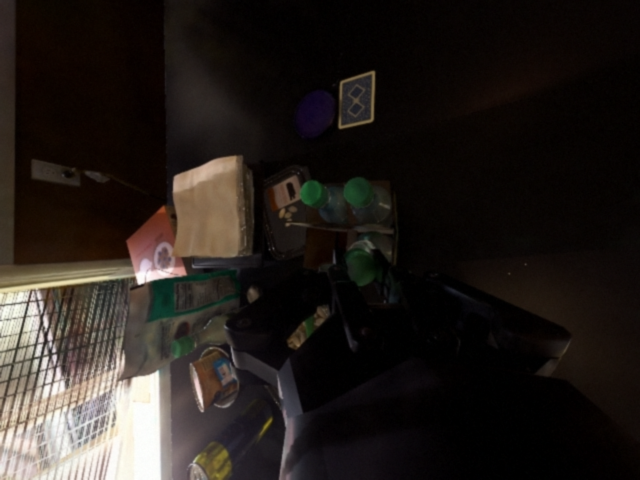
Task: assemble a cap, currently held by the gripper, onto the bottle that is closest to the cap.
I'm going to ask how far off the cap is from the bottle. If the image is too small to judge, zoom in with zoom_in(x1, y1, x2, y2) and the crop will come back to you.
zoom_in(320, 200, 420, 300)
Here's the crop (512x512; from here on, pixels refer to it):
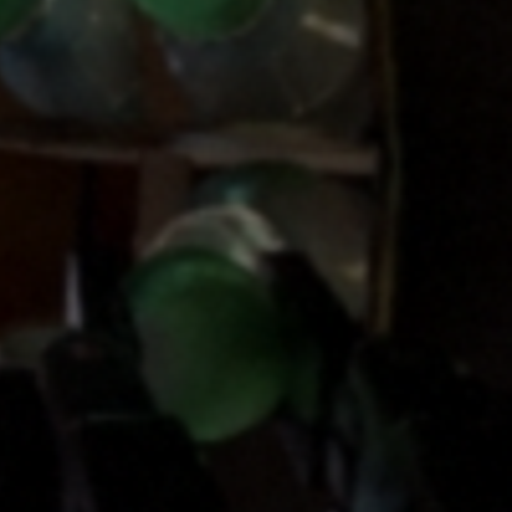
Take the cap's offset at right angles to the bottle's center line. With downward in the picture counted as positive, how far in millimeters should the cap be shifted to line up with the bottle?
-6.6 mm
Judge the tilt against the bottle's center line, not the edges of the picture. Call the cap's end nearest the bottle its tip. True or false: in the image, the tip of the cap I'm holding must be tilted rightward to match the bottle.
True
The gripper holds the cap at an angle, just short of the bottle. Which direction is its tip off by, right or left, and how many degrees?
Left, 23 degrees
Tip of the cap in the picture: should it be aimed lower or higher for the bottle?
lower
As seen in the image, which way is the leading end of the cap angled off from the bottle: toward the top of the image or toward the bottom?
top
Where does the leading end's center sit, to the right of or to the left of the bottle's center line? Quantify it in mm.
Right, 2.4 mm
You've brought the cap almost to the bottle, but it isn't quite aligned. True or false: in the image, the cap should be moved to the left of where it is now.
True
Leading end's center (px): [186, 318]
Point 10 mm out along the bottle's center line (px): [182, 275]
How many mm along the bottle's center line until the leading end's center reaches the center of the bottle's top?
Unclear from nearly end-on: probably 4 to 24 mm. A side view would settle it.
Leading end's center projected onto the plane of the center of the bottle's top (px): [209, 310]
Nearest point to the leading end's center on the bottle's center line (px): [171, 277]
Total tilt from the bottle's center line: 28°
